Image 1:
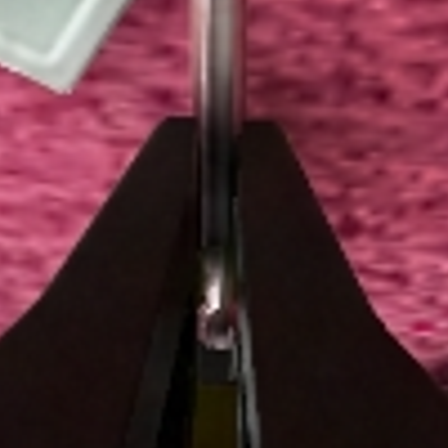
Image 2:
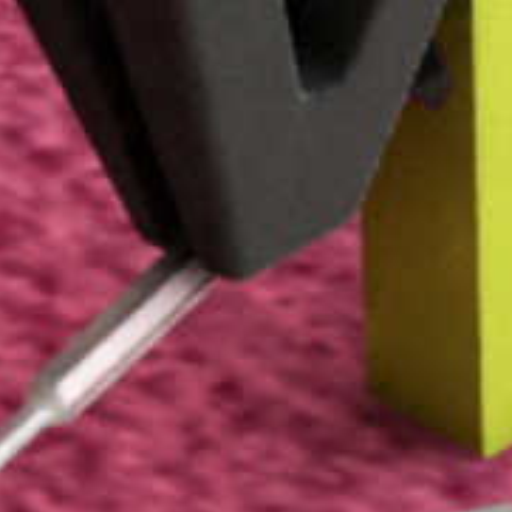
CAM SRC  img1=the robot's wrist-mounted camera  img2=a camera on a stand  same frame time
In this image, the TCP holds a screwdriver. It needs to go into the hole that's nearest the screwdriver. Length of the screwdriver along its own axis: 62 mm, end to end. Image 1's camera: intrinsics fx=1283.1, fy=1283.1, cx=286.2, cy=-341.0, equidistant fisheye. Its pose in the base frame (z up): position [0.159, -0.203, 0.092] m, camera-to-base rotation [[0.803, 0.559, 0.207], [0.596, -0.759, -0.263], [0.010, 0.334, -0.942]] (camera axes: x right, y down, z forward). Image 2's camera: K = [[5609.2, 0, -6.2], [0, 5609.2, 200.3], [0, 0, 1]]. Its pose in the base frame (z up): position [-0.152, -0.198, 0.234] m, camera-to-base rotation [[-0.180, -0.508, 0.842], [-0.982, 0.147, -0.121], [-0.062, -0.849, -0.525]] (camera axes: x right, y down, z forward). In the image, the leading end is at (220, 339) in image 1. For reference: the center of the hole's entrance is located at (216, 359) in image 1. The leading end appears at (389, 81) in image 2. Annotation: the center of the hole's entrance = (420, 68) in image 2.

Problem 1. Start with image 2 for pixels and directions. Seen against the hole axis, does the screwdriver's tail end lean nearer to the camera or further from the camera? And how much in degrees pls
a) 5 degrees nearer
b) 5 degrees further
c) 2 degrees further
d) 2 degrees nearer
b
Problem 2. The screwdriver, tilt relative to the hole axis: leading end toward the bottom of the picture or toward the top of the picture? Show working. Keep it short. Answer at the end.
Leading end at (389, 81)
30 mm back along its center line: (136, 321)
If it were straight, that would be at (101, 235)
The difference has a component of 92.4 px toward the bottom of the picture
At about 13.49 px/mm, that's 92.4 / 13.49 = 6.8 mm
Its tail end leans asin(6.8 / 30) = 13° that way, so its leading end points toward the top of the picture
Final answer: Up
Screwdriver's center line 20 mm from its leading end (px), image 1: (218, 153)
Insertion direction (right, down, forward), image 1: [-0.09, 0.94, 0.33]
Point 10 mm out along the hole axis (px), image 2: (328, 118)
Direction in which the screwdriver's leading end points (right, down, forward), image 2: [0.66, -0.60, 0.45]
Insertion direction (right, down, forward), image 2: [0.75, -0.39, 0.54]
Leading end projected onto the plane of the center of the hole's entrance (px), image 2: (419, 65)
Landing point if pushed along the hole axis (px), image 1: (217, 361)
